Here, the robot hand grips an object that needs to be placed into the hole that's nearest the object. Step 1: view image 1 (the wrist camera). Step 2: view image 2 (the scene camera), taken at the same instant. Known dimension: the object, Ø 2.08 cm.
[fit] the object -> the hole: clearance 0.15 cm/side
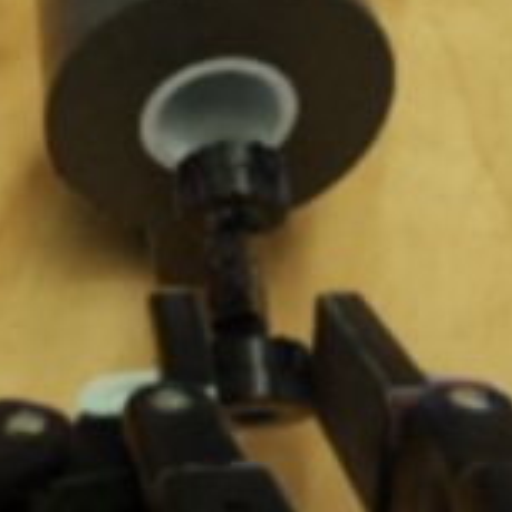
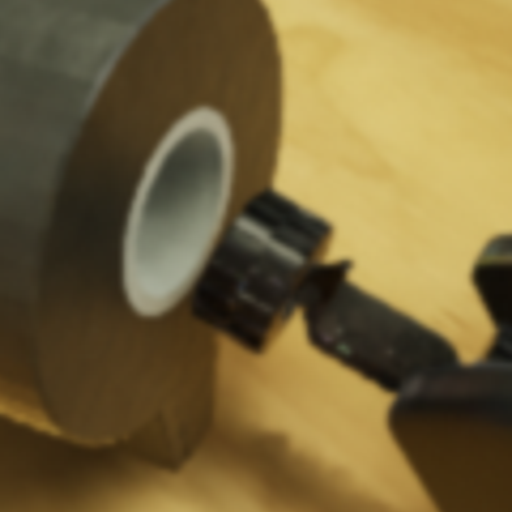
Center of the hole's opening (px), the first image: (218, 120)
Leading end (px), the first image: (228, 166)
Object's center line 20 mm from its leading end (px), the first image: (238, 262)
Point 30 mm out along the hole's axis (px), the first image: (247, 240)
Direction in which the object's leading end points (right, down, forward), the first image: [-0.01, -0.91, 0.42]
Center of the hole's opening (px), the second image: (182, 212)
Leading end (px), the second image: (229, 250)
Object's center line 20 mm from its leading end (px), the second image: (353, 322)
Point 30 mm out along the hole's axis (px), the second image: (388, 277)
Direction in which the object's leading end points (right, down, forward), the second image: [-0.87, -0.49, 0.12]
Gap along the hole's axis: 6.0 mm
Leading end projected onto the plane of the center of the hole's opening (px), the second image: (191, 238)
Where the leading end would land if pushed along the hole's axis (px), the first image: (223, 144)

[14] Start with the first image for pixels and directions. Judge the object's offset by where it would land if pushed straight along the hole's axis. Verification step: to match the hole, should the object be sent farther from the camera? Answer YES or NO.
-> NO

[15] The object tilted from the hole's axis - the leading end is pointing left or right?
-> Right

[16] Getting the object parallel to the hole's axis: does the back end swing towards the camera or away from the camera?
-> Towards

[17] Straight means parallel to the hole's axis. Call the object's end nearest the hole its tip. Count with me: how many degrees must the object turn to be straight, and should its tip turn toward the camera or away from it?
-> 13.9 degrees, away from the camera.

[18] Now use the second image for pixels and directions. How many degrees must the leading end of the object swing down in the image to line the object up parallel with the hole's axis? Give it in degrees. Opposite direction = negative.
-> +12.2

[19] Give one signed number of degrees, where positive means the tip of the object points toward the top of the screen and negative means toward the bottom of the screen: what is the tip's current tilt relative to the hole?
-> 12.2
